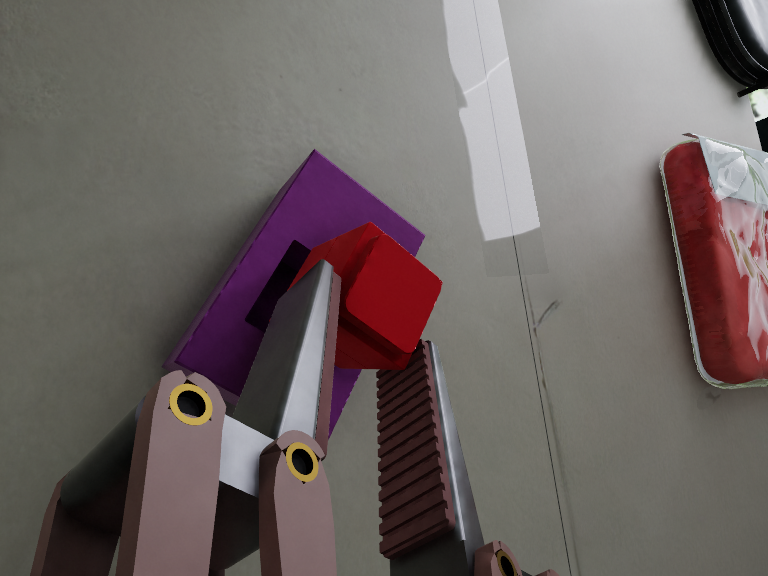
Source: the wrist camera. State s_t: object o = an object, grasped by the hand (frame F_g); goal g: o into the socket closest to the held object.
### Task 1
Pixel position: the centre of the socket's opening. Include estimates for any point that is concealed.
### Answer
(311, 304)

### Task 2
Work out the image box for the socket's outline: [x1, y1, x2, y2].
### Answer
[243, 238, 369, 370]

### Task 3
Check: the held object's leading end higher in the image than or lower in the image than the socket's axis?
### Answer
Lower

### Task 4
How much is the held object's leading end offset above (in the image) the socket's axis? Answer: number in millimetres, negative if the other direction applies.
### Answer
-3.3

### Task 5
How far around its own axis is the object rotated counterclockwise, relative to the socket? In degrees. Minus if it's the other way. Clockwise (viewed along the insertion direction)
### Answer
-0.4

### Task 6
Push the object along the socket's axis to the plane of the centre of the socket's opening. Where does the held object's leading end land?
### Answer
(322, 309)

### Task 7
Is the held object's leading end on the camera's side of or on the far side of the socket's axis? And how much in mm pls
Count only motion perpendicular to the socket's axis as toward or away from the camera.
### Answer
Far side, 3.2 mm

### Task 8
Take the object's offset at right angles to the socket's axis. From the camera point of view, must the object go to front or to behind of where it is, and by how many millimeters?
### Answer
To front, 3.2 mm

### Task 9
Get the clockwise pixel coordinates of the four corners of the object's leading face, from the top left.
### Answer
(313, 246), (377, 296), (341, 369), (268, 322)

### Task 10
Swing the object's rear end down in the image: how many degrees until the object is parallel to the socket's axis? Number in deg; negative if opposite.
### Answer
-3.9

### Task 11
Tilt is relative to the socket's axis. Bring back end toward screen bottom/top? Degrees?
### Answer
Toward screen top, 3.9°

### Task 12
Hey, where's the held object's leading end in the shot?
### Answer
(327, 308)

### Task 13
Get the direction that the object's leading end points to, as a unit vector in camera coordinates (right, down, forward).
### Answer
[-0.56, 0.13, 0.82]

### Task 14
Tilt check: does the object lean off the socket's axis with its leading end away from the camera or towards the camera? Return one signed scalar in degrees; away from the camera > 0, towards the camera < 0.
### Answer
-3.2
